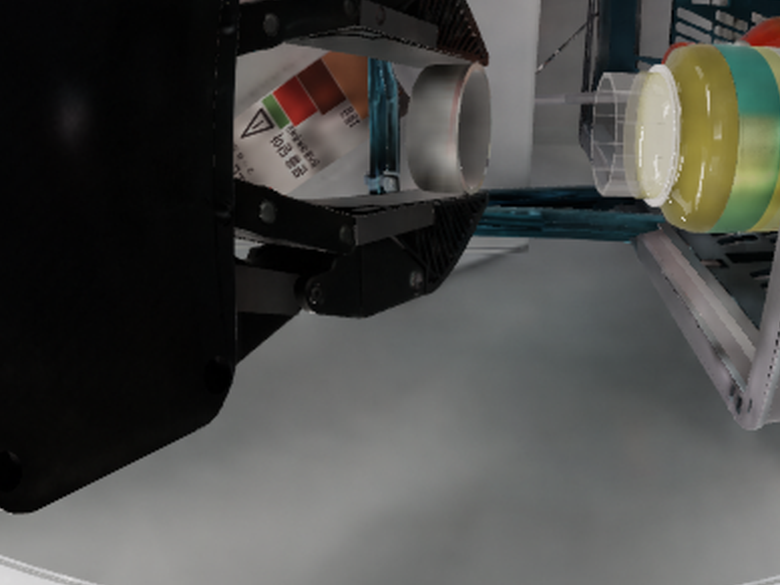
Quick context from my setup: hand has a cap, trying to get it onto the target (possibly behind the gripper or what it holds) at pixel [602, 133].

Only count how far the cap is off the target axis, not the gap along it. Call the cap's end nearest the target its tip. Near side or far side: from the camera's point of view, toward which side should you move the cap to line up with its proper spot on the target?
Near side

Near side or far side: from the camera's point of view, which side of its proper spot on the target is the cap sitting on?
Far side

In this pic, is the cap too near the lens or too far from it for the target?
Too far

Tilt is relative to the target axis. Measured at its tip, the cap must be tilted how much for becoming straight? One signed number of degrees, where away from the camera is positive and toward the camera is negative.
+16°
